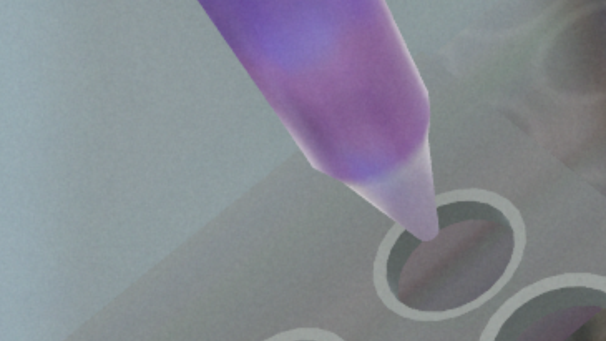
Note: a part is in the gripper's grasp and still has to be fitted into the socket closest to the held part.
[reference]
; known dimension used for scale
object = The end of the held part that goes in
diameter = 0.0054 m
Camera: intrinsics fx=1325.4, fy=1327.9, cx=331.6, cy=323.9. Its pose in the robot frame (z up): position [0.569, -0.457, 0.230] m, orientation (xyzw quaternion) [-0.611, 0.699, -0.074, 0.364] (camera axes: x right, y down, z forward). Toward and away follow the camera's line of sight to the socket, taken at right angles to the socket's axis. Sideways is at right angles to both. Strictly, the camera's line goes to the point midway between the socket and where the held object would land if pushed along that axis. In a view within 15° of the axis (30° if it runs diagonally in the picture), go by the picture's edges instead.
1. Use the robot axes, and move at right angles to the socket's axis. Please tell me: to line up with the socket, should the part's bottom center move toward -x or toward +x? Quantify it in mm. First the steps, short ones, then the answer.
Move to the right ≈ 0.5 mm, along [0.36, -0.93, 0.00]
Move away from the viewer ≈ -1.5 mm, along [0.93, 0.36, 0.00]
x: 0.5 × 0.36 + -1.5 × 0.93 = -1.2 mm
So: -x, 1.2 mm
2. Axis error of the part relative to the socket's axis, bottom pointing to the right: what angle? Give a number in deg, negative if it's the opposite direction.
-1
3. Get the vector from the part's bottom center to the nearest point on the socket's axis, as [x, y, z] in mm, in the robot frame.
[-1.2, -1.0, 0.0]
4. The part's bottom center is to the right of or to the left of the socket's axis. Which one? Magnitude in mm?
Left, 0.5 mm
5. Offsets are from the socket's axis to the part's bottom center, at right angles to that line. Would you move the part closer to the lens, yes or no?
Yes
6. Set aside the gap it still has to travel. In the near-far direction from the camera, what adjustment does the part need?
Move it nearer the camera.
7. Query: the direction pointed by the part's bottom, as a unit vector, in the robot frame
[0.08, 0.05, -1.00]
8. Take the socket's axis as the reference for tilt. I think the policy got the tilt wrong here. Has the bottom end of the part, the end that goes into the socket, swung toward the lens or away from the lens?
away
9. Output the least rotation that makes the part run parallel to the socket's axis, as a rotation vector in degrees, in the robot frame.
[-3, 5, 0]
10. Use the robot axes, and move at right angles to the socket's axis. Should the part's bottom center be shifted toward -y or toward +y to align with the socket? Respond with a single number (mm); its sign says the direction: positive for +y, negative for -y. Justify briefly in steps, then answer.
Move to the right ≈ 0.5 mm, along [0.36, -0.93, 0.00]
Move away from the viewer ≈ -1.5 mm, along [0.93, 0.36, 0.00]
y: 0.5 × -0.93 + -1.5 × 0.36 = -1.0 mm
So: -1.0
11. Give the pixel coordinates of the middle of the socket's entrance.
(447, 252)
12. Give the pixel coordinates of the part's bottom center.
(431, 237)
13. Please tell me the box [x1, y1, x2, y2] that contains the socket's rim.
[384, 198, 513, 309]
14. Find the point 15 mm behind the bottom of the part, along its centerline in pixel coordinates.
(369, 130)
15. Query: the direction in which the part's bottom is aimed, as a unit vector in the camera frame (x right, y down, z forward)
[0.37, 0.49, 0.79]
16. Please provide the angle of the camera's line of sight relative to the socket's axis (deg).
43 degrees
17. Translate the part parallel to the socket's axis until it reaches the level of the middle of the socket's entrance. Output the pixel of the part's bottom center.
(436, 245)
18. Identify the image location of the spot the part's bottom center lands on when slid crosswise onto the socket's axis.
(443, 245)
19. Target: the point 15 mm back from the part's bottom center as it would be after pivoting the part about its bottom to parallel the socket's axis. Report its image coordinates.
(359, 120)
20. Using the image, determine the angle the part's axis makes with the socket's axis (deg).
6 degrees
